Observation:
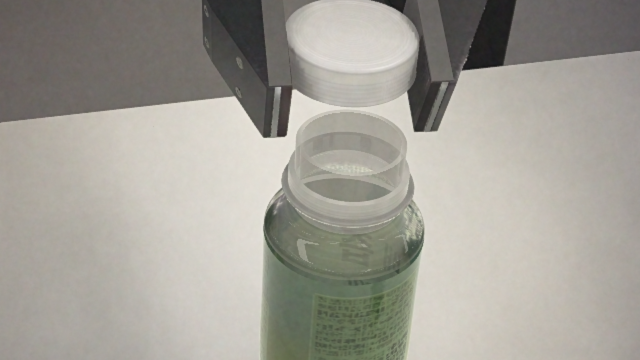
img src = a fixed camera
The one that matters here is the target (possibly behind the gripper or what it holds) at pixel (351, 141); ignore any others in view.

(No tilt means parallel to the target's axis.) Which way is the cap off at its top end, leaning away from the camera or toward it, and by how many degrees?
Toward the camera, 3.3°
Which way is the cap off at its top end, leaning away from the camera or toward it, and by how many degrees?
Toward the camera, 3.3°
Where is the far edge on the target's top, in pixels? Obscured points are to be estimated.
[354, 109]
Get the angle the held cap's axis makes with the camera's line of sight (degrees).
55.2
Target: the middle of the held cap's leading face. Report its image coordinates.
[348, 66]
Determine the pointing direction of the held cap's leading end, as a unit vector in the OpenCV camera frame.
[-0.05, 0.74, 0.67]
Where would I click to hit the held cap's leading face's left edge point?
[281, 60]
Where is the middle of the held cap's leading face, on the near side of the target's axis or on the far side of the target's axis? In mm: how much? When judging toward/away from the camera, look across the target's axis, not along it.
3 mm to the near side
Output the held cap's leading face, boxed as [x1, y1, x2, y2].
[281, 29, 416, 107]
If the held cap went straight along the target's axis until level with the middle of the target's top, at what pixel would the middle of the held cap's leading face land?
[342, 145]
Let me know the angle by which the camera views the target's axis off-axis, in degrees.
54.0
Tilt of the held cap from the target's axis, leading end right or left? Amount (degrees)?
0.4° left
